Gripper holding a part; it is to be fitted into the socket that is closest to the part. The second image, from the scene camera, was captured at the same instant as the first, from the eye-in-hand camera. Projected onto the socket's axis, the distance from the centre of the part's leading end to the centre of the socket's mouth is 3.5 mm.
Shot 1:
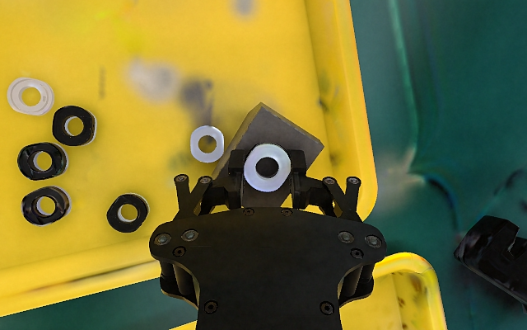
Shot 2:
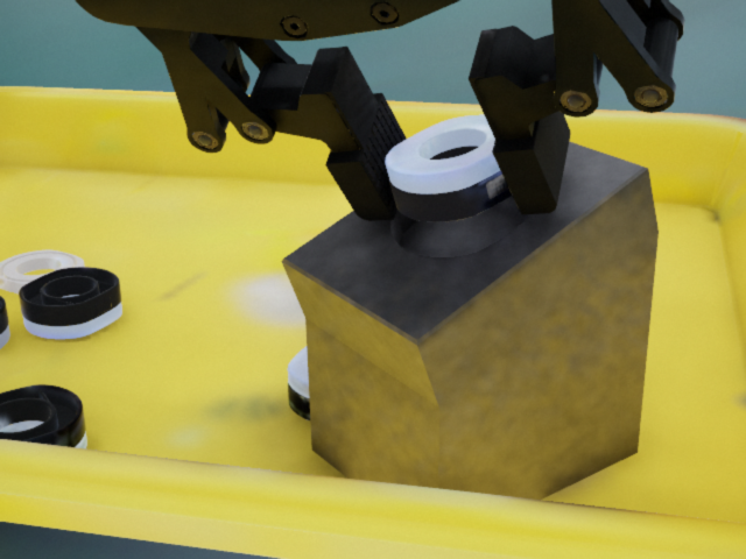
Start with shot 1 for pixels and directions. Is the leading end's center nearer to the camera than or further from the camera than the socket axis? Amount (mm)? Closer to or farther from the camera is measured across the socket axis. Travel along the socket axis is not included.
nearer, 2 mm

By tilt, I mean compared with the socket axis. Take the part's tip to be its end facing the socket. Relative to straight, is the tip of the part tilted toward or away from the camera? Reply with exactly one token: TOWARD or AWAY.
AWAY

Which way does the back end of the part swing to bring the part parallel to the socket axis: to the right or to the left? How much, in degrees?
right, 1 degree
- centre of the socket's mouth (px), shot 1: (266, 166)
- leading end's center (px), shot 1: (267, 164)
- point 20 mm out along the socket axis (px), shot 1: (268, 179)
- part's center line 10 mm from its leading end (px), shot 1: (267, 168)
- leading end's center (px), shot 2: (463, 188)
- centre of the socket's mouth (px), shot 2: (464, 209)
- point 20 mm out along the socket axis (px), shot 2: (439, 124)
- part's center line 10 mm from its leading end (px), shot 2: (451, 143)
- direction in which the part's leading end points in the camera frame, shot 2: [0.26, 0.85, 0.47]
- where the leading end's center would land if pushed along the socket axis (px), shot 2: (467, 203)
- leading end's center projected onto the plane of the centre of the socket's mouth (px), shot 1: (266, 162)
